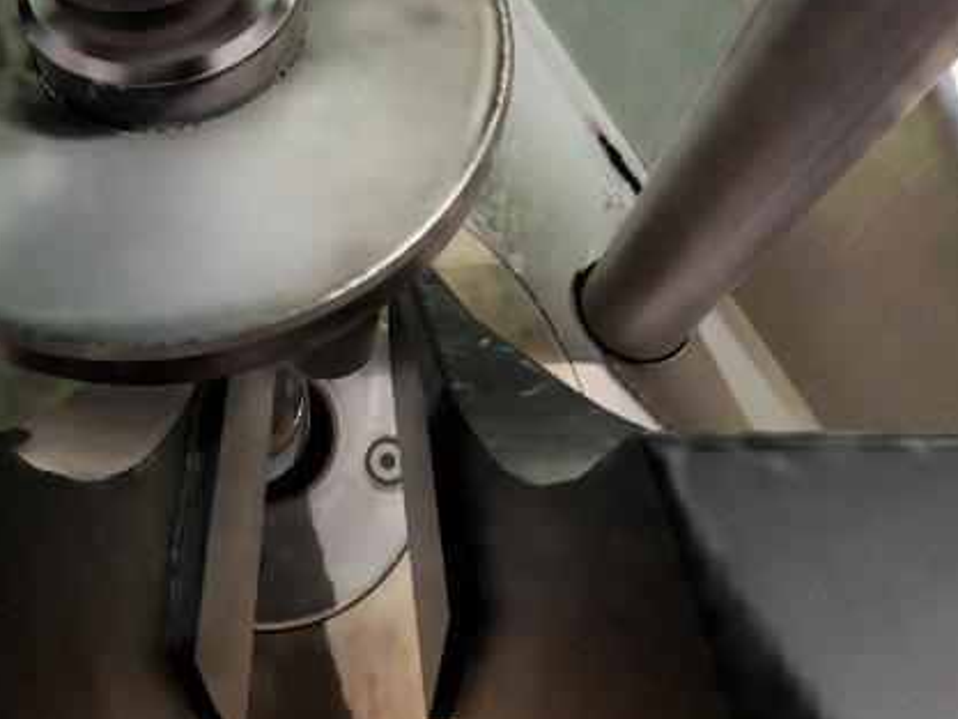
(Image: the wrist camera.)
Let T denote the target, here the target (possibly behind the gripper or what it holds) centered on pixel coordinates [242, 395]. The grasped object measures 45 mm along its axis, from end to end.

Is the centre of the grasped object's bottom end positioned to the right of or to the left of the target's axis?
right
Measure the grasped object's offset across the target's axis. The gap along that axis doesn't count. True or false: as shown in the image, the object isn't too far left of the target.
True
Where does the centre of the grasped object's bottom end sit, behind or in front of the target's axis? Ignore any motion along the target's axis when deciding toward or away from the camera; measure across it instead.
behind
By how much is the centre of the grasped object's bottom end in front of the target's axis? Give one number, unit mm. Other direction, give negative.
-5
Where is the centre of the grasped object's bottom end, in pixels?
(328, 334)
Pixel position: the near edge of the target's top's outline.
(249, 464)
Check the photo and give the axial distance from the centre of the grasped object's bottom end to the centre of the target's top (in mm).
11 mm
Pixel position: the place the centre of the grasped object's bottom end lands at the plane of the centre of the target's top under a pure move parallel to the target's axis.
(328, 354)
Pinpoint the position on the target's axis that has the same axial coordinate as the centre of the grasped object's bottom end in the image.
(237, 376)
